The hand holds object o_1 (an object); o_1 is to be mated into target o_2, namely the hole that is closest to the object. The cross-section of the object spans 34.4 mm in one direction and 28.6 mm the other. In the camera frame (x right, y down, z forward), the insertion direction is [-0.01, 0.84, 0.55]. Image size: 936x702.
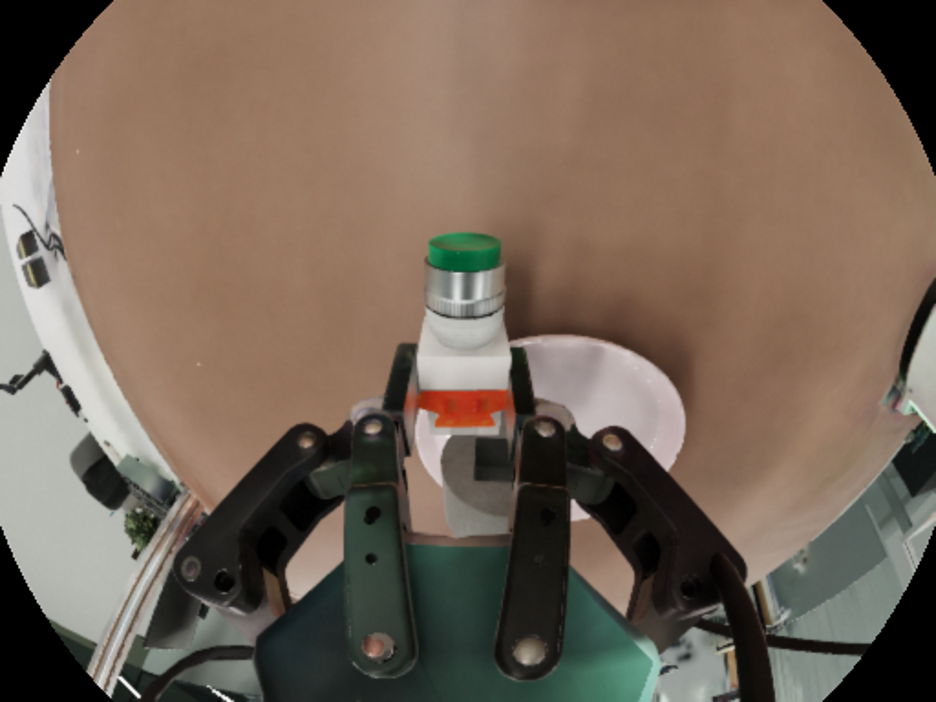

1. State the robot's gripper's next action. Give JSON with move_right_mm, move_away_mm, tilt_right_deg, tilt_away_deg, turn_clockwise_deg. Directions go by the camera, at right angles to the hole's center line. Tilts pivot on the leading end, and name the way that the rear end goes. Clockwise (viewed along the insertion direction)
{"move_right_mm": 22.5, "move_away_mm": 7.8, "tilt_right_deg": 0, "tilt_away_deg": 1, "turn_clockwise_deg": 5}

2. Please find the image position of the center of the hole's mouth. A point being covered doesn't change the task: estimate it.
(508, 459)

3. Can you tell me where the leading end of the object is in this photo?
(464, 426)

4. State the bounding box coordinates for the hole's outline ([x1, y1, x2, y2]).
[473, 437, 544, 482]

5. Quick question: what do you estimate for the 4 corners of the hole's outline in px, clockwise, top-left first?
(476, 437), (539, 439), (544, 482), (473, 480)

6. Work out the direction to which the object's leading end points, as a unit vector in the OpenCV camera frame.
[-0.01, 0.83, 0.56]

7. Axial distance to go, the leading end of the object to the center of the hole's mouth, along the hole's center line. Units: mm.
30.0 mm

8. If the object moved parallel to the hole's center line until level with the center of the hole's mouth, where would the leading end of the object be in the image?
(463, 467)

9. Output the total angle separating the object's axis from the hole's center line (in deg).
0.5°
